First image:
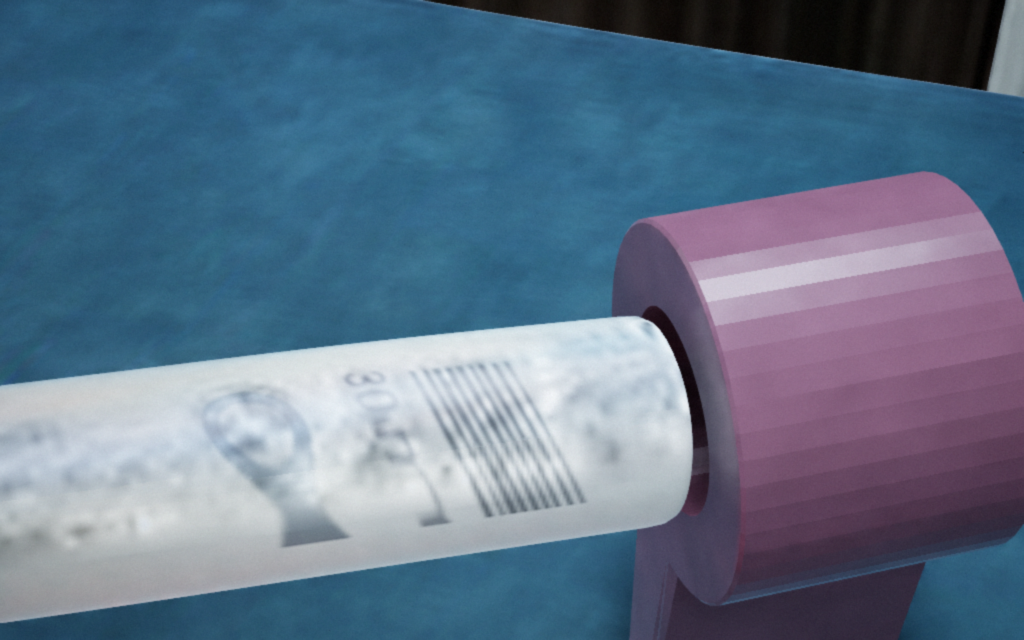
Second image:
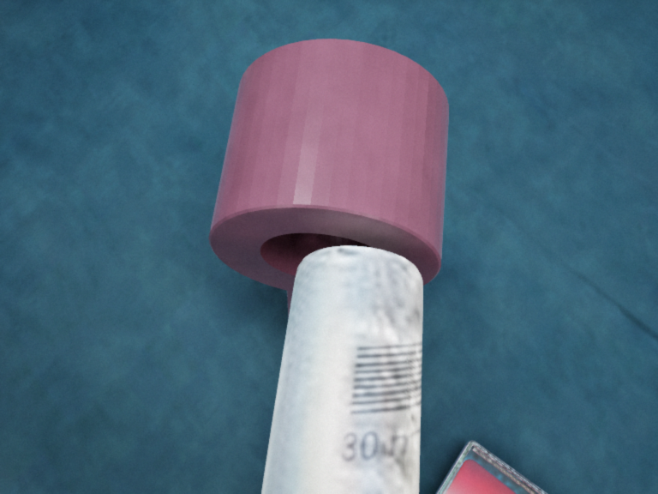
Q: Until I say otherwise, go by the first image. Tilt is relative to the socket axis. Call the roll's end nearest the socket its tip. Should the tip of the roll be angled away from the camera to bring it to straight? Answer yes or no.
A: no
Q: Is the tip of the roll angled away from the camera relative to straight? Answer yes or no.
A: yes
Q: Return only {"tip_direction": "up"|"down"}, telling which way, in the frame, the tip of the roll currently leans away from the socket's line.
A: {"tip_direction": "down"}
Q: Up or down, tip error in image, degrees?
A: Down 3.5°
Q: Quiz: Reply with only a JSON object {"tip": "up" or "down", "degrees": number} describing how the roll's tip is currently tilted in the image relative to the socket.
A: {"tip": "down", "degrees": 3.5}
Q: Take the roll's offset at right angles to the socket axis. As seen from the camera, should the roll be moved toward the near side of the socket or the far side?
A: far
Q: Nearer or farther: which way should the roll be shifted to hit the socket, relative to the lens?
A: Farther
